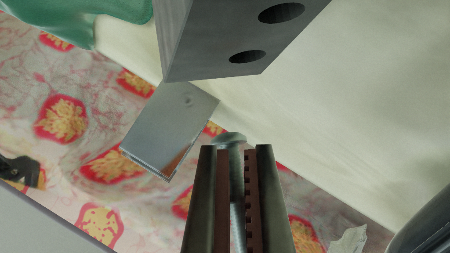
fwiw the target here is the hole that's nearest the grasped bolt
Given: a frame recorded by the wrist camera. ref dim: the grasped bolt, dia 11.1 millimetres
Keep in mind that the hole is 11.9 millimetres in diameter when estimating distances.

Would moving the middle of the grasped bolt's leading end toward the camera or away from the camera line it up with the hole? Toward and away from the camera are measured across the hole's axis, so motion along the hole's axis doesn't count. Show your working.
Leading end at (227, 133), hole at (247, 56)
Gap along the axis ≈ 23.4 mm
Pushed straight in, it lands at (214, 59)
Its miss has a component of 3.8 px toward the camera
Scale that way ≈ 1.0 px/mm
Offset = 3.8 / 1.0 = 3.8 mm
Final answer: Away

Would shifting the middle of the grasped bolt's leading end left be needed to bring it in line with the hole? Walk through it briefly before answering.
Leading end at (227, 133), hole at (247, 56)
Gap along the axis ≈ 23.4 mm
Pushed straight in, it lands at (214, 59)
Its miss has a component of 32.7 px left
Scale that way ≈ 3.22 px/mm
Offset = 32.7 / 3.22 = 10.2 mm
Final answer: No

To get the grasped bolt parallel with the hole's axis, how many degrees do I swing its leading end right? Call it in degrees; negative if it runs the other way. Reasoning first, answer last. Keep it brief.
Leading end at (227, 133)
30 mm back along its center line: (242, 235)
If it were straight, that would be at (244, 235)
The difference has a component of 1.1 px left
At about 3.49 px/mm, that's 1.1 / 3.49 = 0.3 mm
Its tail end leans asin(0.3 / 30) = 1° that way, so its leading end points right
Final answer: -1
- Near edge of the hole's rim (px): (247, 50)
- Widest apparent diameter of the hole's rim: 38 px
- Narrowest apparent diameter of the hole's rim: 12 px
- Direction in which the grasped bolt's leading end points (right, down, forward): [-0.15, -0.97, 0.20]
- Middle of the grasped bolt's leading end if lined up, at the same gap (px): (260, 129)
